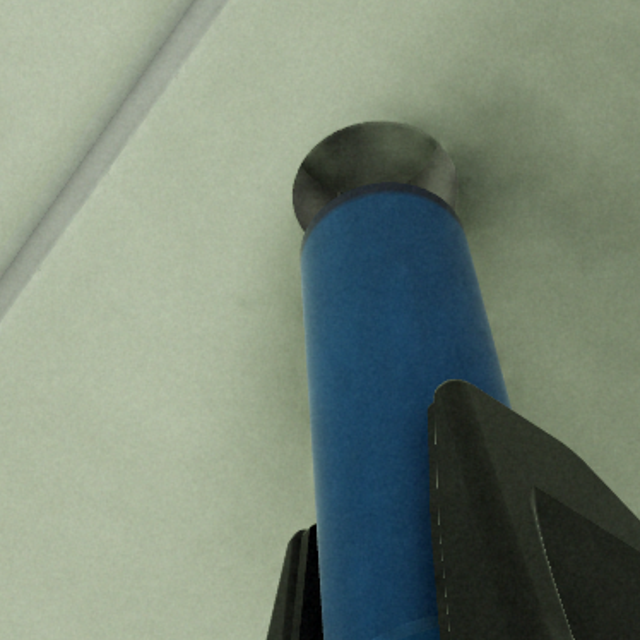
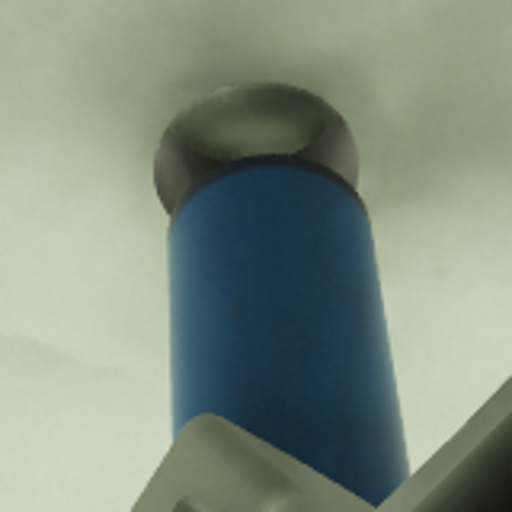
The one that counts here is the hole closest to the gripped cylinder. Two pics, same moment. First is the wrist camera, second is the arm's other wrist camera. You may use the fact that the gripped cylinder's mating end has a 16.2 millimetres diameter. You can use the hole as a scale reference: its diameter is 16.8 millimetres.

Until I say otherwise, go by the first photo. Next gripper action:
It's lined up and straight, so push it straight in.
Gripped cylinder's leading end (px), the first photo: (383, 251)
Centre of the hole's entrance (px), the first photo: (375, 195)
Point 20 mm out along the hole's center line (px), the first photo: (395, 315)
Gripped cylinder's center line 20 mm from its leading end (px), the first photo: (406, 388)
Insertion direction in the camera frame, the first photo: [-0.09, -0.59, 0.81]
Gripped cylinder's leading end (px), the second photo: (269, 236)
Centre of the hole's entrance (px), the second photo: (256, 171)
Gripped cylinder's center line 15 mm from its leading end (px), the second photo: (279, 355)
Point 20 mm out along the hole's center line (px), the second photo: (270, 320)
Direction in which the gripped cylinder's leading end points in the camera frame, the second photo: [-0.01, -0.58, 0.81]
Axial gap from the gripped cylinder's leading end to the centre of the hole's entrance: 9.3 mm
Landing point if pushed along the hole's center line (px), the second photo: (262, 170)
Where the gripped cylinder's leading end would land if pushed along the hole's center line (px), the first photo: (375, 199)
